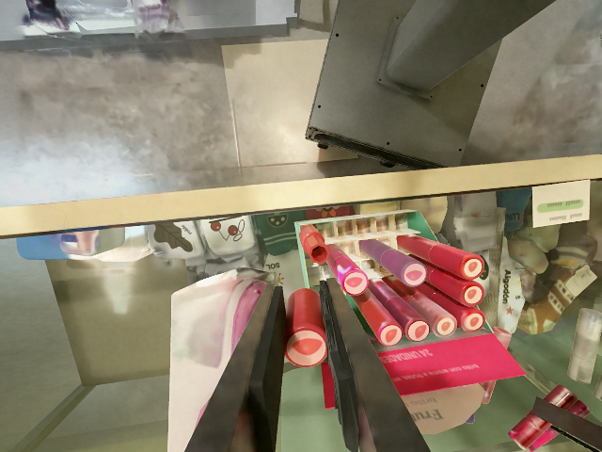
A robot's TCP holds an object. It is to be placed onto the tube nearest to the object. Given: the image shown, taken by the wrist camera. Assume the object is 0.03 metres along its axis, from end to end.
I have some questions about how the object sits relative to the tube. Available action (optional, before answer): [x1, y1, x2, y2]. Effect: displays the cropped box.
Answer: [220, 230, 390, 400]
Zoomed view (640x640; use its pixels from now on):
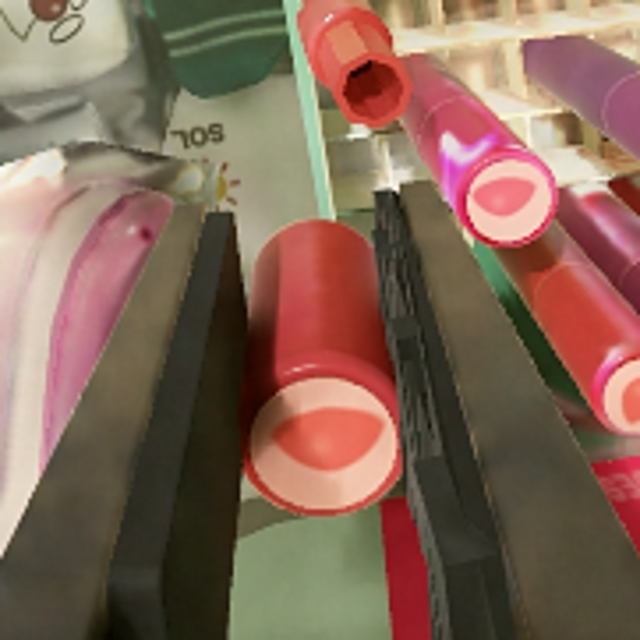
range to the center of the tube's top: 13.2 cm
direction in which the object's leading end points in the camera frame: [0.00, -0.16, 0.99]

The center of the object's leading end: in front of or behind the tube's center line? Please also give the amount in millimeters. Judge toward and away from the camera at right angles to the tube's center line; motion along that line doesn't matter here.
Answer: behind, 13.1 mm

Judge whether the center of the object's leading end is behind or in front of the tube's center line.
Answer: behind
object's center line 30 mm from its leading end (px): [323, 443]
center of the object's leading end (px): [317, 277]
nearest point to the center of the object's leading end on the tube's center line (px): [406, 147]

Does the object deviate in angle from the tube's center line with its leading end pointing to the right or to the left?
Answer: right

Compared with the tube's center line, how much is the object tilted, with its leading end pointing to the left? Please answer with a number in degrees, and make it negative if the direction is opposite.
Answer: -4
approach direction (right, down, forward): [-0.07, -0.15, 0.99]
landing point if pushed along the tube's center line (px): [302, 195]
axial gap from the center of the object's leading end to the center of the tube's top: 26.4 mm
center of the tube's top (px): [373, 90]
